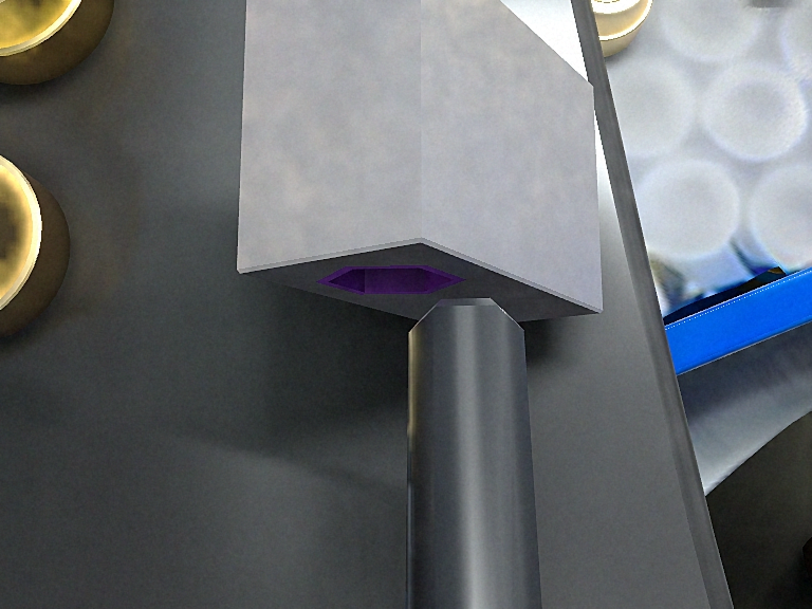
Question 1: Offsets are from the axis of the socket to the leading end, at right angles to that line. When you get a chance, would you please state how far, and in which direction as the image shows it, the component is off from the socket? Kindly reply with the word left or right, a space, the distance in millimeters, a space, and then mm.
right 11.6 mm
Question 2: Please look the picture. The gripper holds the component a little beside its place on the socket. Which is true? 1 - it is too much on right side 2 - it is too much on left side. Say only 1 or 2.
1
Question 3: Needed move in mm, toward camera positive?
-8.0 mm
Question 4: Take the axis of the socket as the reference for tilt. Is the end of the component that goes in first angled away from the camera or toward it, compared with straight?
away
